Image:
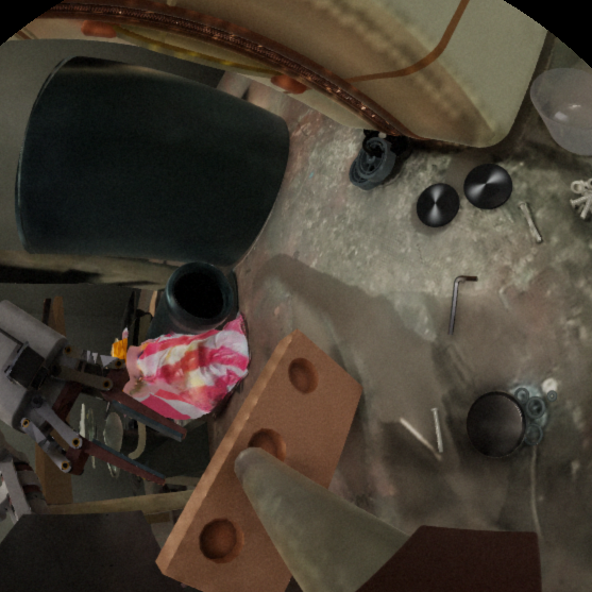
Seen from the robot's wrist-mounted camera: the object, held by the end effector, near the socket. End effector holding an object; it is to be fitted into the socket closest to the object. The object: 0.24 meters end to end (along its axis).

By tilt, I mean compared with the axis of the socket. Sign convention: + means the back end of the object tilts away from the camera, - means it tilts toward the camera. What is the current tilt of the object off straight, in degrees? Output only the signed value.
-18
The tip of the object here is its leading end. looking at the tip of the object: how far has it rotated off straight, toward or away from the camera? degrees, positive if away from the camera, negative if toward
+18°
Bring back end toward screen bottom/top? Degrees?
Toward screen top, 13°
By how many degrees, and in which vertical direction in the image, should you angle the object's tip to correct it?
13° down
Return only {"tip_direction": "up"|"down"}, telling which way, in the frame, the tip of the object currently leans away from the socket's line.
{"tip_direction": "up"}
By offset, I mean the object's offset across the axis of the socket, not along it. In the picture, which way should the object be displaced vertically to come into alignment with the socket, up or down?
Up
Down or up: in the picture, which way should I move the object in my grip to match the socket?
up
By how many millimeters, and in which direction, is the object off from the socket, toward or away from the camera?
17.9 mm toward the camera
